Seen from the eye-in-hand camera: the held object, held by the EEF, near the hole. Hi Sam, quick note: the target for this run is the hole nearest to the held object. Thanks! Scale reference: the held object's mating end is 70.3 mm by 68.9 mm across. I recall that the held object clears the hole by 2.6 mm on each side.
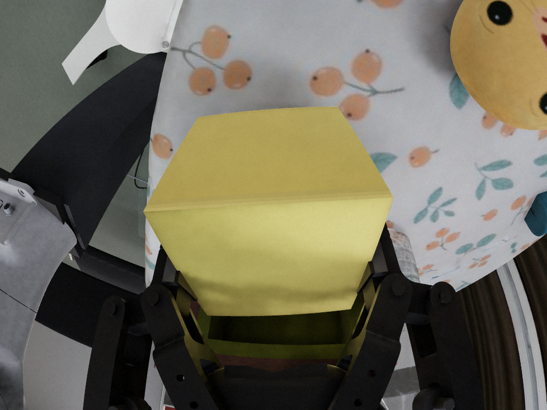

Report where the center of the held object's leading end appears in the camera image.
[277, 258]
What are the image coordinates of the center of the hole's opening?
[280, 281]
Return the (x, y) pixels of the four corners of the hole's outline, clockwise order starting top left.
[227, 229], [340, 228], [351, 343], [207, 338]
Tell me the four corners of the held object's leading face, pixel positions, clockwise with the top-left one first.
[223, 218], [329, 212], [350, 309], [207, 315]
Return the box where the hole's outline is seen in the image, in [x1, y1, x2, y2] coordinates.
[207, 228, 351, 343]
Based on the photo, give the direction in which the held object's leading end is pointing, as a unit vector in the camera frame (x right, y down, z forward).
[0.07, 0.74, 0.66]
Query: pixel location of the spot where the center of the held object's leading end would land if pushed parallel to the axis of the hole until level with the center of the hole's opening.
[278, 267]
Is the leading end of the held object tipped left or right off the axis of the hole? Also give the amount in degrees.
left, 1.1 degrees
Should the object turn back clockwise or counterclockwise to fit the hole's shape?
clockwise
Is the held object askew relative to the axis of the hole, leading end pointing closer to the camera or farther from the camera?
closer
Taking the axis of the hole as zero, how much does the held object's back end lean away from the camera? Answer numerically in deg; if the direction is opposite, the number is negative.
6.5
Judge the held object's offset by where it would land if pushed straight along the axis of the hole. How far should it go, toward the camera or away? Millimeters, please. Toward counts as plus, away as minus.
+9 mm
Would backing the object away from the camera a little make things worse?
Yes
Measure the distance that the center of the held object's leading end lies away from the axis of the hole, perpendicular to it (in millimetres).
9 mm
